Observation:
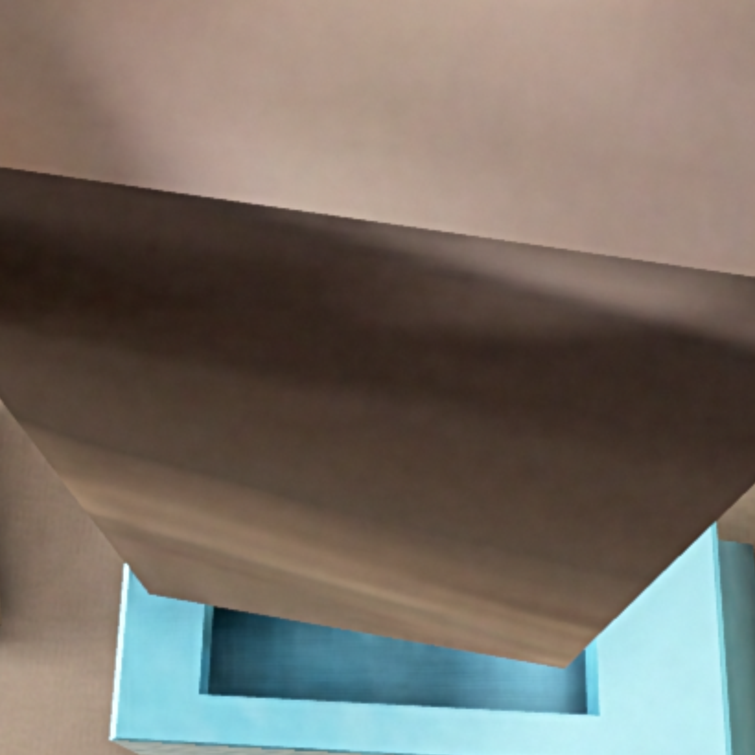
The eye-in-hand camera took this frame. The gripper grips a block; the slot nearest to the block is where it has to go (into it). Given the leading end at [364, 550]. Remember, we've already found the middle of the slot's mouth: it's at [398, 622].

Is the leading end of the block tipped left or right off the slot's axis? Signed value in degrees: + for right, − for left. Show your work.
Leading end at [364, 550]
50 mm back along its center line: [367, 435]
If it were straight, that would be at [363, 436]
The difference has a component of 3.4 px right
At about 13.31 px/mm, that's 3.4 / 13.31 = 0.3 mm
Its rear end leans asin(0.3 / 50) = 0° that way
Final answer: 0

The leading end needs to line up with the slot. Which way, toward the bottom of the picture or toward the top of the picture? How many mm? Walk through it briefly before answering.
Leading end at [364, 550], slot at [398, 622]
Gap along the axis ≈ 16.3 mm
Pushed straight in, it lands at [365, 575]
Its miss has a component of 47.9 px toward the top of the picture
Scale that way ≈ 9.44 px/mm
Offset = 47.9 / 9.44 = 5.1 mm
Final answer: down, 5.1 mm

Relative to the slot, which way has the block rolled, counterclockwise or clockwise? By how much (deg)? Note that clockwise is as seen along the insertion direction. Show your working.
Across its leading end, its midline runs from [164, 515] to [571, 585]
Matched to the slot, that would run from [161, 540] to [572, 559]
So it's rolled about 7° clockwise
Final answer: clockwise, 7 deg

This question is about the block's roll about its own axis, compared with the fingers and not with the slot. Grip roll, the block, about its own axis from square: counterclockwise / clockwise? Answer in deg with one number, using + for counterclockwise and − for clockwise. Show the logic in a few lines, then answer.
Across its leading end, its midline runs from [164, 515] to [571, 585]
Square in the fingers, that would run from [160, 545] to [572, 554]
So it's rolled about 8° clockwise
Final answer: -8
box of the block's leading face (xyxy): [149, 439, 579, 668]
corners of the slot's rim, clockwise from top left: [208, 535], [593, 552], [599, 715], [198, 694]
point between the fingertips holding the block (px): [321, 169]
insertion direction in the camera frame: [0.07, 0.44, 0.90]
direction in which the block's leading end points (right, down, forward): [0.06, 0.44, 0.90]
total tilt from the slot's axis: 0 deg
